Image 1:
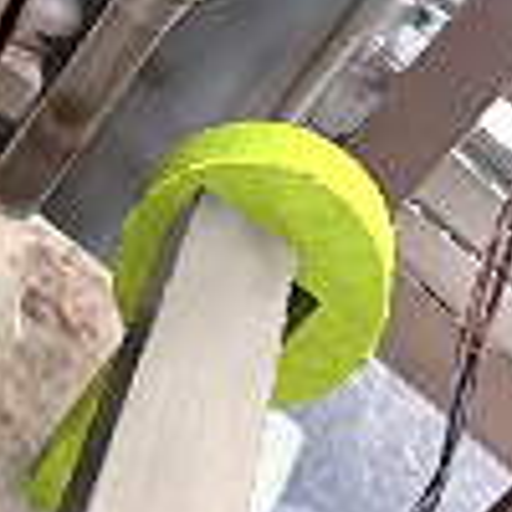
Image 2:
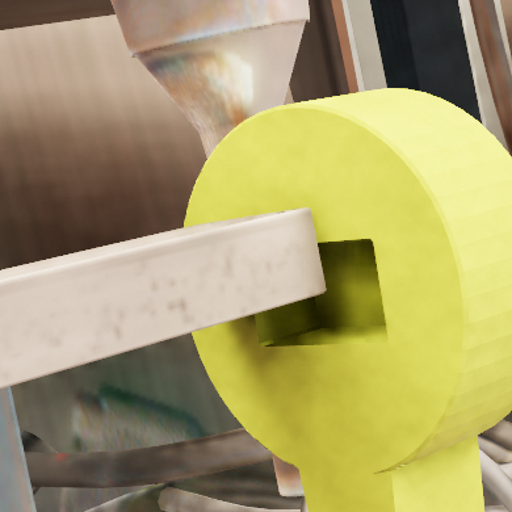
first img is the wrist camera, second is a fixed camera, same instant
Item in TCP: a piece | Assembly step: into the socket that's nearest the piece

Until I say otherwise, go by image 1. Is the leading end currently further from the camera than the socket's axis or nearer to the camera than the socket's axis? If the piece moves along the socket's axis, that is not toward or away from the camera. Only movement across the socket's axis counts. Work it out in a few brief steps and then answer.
Image 1: leading end at (231, 240), socket at (248, 288)
Image 2: leading end at (261, 257), socket at (314, 294)
Let g be the gap along the axis, d the offset away from image 1's camera, and s the offset to the right in image 1
s ≈ -7.2 mm
In image 1 it looks -9.8 mm out along the axis: 0.46 g + 0.89 d + 0.02 s = -9.8
In image 2 it looks 7.3 mm out along the axis: 0.69 g - 0.18 d - 0.7 s = 7.3
Solving: g = 0.4 mm, d = -11.1 mm
So: nearer

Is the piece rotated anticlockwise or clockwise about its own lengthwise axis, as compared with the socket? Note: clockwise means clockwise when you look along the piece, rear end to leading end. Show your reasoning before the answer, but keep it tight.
Across its leading end, its midline runs from (183, 206) to (278, 274)
Matched to the socket, that would run from (185, 204) to (276, 276)
So it's rolled about 3° anticlockwise
So: anticlockwise

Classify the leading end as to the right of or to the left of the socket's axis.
left

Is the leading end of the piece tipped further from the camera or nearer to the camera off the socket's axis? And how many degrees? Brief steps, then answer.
If it were straight, the piece would be seen about 26° from end-on
It's seen about 26° from end-on
Its rear end leans 26 - 26 = 0°
So: 0 deg
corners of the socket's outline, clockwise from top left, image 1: (222, 223), (322, 303), (274, 352), (176, 274)
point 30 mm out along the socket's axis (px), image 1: (232, 350)
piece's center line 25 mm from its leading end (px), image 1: (217, 289)
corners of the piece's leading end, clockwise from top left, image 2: (197, 224), (310, 206), (327, 292), (213, 306)
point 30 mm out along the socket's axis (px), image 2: (190, 330)
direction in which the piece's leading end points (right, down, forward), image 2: [0.58, -0.14, 0.81]
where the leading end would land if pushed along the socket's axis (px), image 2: (262, 257)
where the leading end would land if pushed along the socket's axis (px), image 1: (231, 240)

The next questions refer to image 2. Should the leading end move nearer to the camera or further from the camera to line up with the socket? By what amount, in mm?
9.9 mm nearer
